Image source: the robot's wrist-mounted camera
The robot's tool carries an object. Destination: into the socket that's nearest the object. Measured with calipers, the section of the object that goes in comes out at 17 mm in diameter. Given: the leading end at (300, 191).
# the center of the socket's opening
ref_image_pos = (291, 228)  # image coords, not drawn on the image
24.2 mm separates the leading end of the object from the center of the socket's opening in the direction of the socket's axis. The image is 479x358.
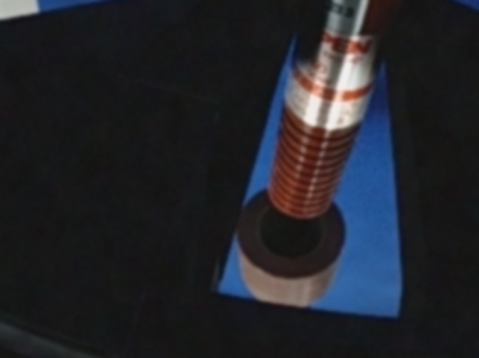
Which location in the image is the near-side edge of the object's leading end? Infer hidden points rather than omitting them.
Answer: (298, 219)

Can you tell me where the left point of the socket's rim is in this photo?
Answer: (259, 226)

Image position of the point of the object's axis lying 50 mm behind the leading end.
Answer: (336, 58)

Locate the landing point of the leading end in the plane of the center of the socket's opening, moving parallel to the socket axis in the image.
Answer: (297, 229)

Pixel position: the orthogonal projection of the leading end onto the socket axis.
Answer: (293, 190)

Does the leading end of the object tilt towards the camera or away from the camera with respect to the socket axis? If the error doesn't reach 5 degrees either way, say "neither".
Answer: neither

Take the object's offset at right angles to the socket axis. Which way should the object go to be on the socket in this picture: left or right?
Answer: left

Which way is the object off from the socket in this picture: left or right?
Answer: right

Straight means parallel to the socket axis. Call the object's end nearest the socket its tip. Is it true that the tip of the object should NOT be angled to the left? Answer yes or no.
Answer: yes

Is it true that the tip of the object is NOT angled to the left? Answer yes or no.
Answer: no
